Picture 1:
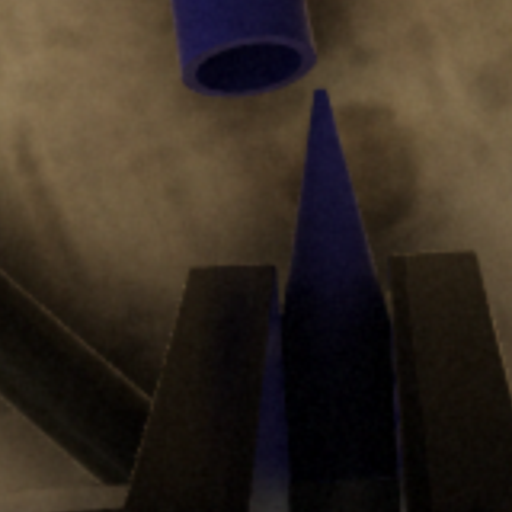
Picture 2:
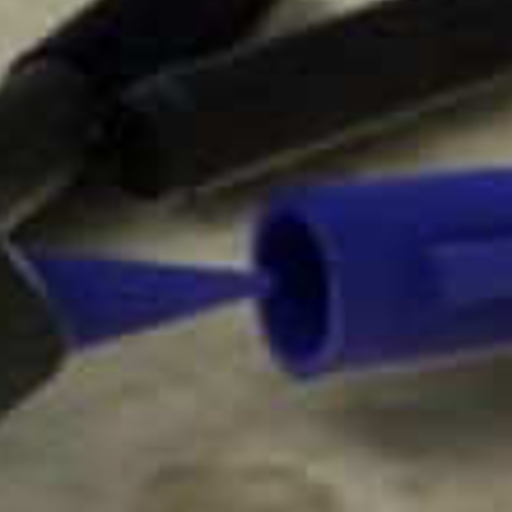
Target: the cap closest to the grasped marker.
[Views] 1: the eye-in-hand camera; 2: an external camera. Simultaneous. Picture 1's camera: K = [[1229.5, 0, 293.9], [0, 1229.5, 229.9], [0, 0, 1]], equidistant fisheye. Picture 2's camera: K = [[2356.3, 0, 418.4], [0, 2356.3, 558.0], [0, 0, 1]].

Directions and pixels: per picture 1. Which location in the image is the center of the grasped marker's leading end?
(320, 89)

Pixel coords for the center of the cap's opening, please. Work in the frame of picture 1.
(249, 68)

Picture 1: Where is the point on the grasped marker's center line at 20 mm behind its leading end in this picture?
(335, 329)

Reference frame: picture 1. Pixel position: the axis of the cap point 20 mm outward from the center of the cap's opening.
(286, 290)

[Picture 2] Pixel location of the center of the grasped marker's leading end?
(273, 282)

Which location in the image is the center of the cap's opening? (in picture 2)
(294, 286)

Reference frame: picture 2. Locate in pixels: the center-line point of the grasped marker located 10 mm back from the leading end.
(105, 300)

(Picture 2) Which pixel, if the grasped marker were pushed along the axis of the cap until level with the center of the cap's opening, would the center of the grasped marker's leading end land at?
(342, 273)

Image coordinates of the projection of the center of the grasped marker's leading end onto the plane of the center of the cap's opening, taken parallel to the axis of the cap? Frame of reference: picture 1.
(311, 40)

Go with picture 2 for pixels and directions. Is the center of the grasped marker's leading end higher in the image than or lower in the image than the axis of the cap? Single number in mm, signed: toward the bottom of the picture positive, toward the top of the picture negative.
-0.4

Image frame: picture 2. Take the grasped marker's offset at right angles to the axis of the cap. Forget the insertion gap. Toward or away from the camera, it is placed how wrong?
Too much toward the camera

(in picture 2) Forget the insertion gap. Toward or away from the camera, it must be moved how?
Away from the camera

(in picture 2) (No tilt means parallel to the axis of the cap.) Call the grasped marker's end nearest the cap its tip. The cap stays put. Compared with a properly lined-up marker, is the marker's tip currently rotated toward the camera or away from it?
The tip is rotated 7° toward the camera.

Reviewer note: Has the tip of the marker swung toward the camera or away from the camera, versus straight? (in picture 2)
The tip has swung 7° toward the camera.
